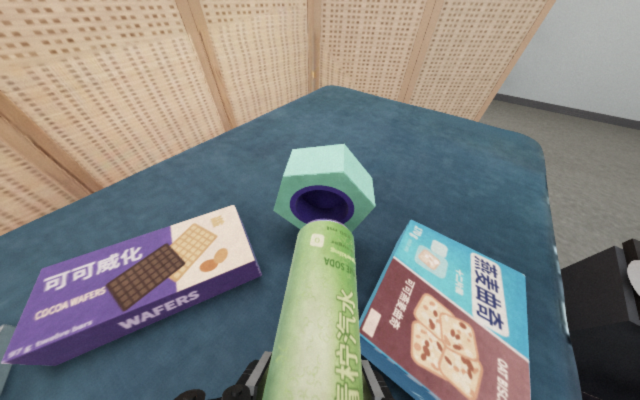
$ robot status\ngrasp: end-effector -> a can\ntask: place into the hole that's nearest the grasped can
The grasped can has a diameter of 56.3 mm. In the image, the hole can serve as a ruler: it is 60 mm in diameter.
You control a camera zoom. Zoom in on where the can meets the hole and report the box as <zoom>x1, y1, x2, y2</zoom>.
<zoom>190, 60, 530, 400</zoom>
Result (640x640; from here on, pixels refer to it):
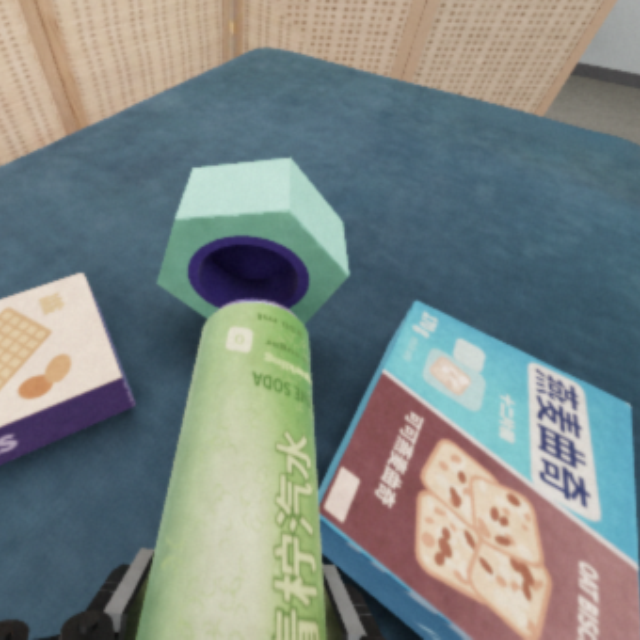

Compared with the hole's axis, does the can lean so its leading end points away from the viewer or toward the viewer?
Away

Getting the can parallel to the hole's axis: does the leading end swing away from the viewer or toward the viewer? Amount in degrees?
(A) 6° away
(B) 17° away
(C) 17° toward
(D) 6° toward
D

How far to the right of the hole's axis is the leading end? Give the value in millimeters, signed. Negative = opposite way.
8

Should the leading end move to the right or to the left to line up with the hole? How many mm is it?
8 mm left

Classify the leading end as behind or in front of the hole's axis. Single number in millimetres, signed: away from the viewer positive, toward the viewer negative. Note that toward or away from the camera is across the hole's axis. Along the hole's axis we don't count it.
2
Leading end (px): (255, 329)
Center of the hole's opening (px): (247, 280)
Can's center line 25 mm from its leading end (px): (252, 369)
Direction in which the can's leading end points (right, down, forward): [0.08, -0.65, 0.75]
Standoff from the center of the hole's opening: 32 mm
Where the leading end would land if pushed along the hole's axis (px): (260, 284)
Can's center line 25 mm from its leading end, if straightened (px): (251, 371)
